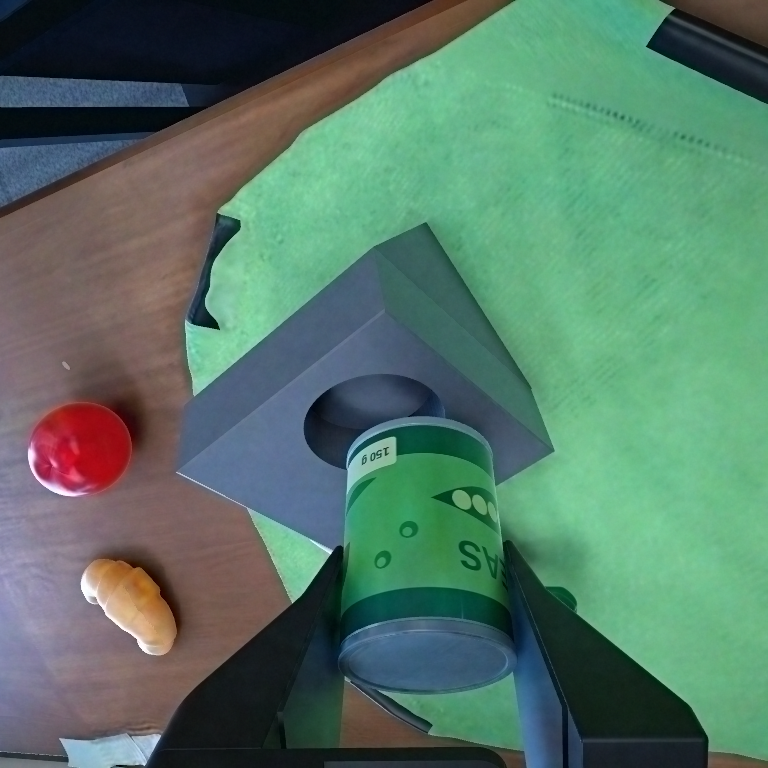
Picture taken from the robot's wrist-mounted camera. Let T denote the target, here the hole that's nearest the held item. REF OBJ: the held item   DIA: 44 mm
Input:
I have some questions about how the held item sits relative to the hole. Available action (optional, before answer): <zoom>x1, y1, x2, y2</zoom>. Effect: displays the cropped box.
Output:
<zoom>220, 348, 640, 768</zoom>
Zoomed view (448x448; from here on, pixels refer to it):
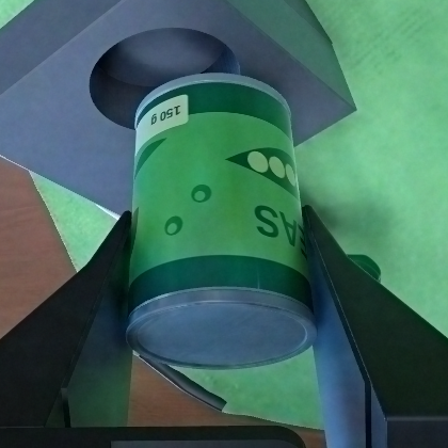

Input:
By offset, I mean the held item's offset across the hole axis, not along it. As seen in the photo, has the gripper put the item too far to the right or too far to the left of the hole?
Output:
It has put it too far to the right.

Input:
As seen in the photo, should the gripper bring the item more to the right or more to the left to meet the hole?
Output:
It should bring it more to the left.

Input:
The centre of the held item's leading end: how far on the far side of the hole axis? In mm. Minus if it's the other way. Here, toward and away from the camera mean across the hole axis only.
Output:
3.2

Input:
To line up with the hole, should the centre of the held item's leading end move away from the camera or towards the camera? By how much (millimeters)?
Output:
Towards, 3.2 mm

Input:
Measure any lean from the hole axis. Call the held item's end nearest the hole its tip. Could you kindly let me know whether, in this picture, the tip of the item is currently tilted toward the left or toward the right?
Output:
The tip is tilted toward the right.

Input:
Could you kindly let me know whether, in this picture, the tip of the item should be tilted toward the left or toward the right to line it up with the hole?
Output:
The tip should be tilted toward the left.

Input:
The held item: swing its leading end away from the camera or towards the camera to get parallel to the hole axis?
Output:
Away
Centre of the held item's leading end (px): (212, 120)
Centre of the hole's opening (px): (165, 83)
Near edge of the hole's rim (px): (154, 29)
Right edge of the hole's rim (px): (240, 70)
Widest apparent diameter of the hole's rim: 152 px
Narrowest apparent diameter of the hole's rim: 103 px
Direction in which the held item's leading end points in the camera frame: [0.00, -0.75, 0.66]

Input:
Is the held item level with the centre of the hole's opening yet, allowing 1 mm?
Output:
No
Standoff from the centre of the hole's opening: 14.1 mm
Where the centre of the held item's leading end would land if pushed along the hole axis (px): (205, 84)
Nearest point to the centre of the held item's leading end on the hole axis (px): (170, 120)
